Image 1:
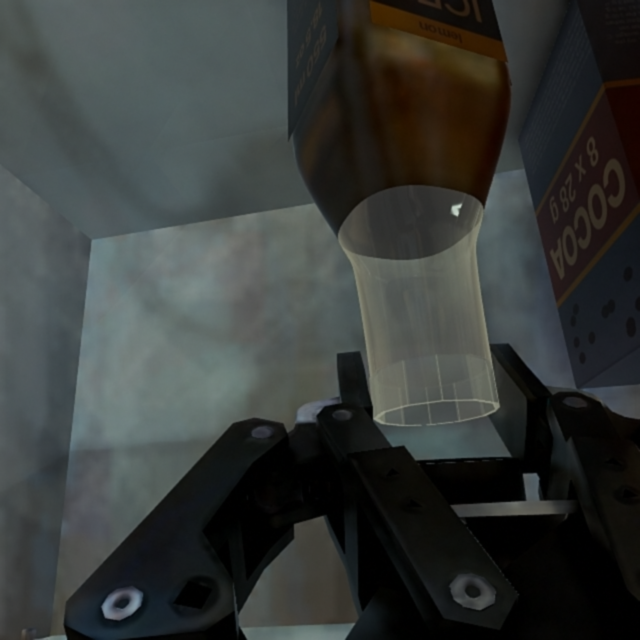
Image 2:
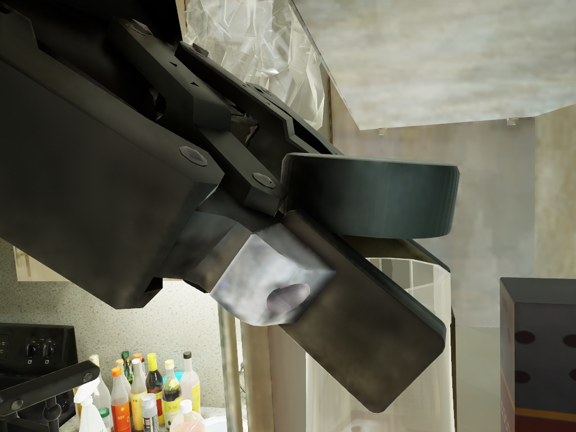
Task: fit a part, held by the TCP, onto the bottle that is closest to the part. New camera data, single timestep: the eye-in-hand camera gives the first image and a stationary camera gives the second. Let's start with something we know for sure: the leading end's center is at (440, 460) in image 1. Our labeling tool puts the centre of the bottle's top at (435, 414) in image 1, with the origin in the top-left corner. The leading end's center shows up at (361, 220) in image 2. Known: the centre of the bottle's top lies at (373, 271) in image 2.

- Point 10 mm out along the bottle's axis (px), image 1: (440, 450)
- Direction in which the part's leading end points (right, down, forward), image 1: [-0.05, -0.97, 0.23]
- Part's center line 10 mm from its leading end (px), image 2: (365, 180)
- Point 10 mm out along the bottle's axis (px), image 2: (372, 232)
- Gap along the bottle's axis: 13 mm
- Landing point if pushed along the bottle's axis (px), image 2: (363, 272)
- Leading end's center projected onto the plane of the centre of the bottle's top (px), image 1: (434, 412)

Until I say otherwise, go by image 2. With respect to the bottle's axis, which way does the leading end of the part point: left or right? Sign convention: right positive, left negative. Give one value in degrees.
-8

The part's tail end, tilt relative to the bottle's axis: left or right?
Right

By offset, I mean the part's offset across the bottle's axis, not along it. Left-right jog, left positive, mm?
-2 mm

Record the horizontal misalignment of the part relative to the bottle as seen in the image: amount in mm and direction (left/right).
2 mm left

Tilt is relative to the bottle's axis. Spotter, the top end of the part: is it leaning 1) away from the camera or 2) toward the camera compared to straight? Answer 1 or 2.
2
